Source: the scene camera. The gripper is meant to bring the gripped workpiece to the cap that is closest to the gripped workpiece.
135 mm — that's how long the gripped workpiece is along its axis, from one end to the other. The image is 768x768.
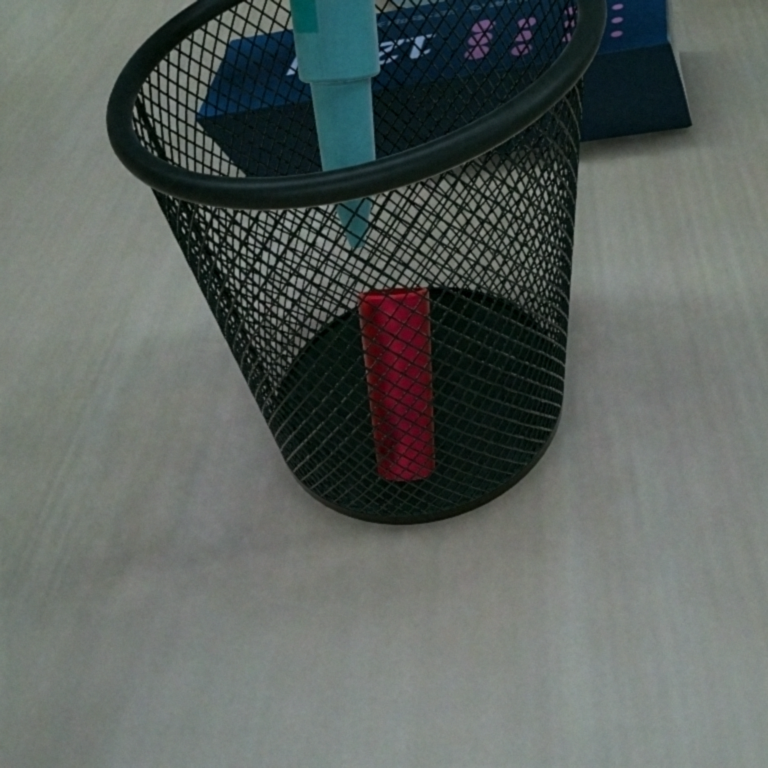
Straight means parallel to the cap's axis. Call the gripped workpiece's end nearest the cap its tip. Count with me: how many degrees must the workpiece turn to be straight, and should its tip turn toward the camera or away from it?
15 degrees, toward the camera.
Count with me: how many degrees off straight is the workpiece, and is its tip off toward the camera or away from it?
15 degrees, away from the camera.
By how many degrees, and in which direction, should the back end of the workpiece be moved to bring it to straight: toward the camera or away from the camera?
15°, away from the camera
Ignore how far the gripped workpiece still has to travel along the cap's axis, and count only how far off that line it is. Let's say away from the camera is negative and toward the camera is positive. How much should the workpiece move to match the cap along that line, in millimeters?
-5.6 mm
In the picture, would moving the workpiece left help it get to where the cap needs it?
No
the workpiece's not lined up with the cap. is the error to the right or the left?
to the left
